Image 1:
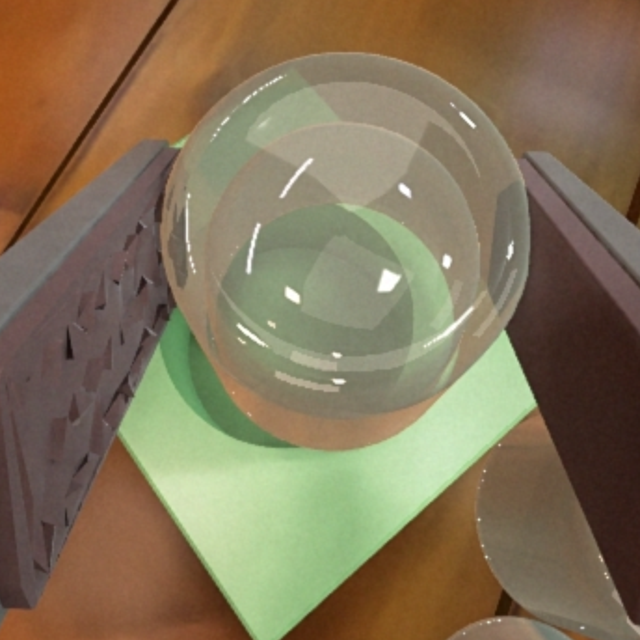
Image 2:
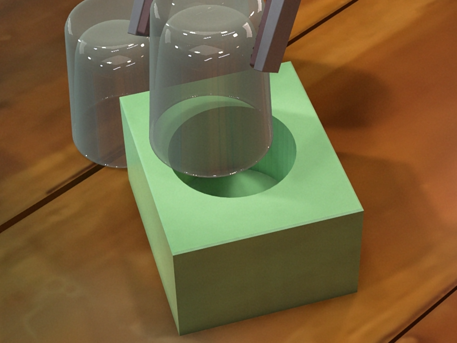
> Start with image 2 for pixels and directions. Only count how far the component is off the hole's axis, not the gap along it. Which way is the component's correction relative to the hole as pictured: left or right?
Right
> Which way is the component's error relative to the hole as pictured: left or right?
Left
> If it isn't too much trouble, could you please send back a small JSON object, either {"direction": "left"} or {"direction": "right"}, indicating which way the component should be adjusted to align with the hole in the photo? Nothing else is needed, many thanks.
{"direction": "right"}
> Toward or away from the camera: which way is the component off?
Away from the camera
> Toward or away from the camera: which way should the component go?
Toward the camera
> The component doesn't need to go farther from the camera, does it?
No, it doesn't.
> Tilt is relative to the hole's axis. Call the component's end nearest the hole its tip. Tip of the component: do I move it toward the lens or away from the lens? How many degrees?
Away from the lens, 2°
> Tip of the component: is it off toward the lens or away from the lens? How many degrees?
Toward the lens, 2°
